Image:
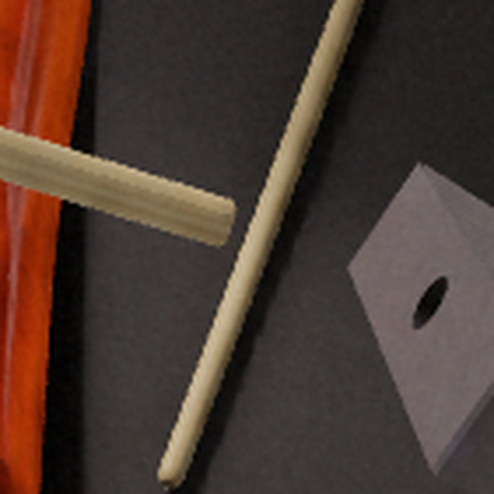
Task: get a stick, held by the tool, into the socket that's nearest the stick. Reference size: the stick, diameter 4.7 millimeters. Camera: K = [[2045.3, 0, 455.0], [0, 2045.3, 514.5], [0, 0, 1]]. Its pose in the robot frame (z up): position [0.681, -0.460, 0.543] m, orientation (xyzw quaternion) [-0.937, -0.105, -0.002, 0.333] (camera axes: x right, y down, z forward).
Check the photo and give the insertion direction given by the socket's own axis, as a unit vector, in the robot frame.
[0.85, 0.06, -0.52]

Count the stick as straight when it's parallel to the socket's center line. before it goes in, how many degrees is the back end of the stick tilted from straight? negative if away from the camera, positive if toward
-6°

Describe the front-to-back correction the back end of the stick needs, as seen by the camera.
Leaning toward the camera

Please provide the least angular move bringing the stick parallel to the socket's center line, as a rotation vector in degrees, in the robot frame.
[-4, 13, -4]

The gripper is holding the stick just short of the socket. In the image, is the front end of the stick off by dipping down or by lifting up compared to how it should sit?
up

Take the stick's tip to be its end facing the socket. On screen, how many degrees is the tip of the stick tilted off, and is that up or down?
13°, up

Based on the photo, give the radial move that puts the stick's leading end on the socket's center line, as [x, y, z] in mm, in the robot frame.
[1.3, 2.3, 2.3]

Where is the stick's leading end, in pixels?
(230, 225)

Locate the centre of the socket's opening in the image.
(429, 303)

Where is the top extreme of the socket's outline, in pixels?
(445, 276)

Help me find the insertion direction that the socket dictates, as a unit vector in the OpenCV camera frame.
[0.81, 0.45, 0.38]

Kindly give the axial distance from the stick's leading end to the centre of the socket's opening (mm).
21.5 mm

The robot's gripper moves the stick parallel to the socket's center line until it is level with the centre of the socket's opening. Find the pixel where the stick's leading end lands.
(411, 332)
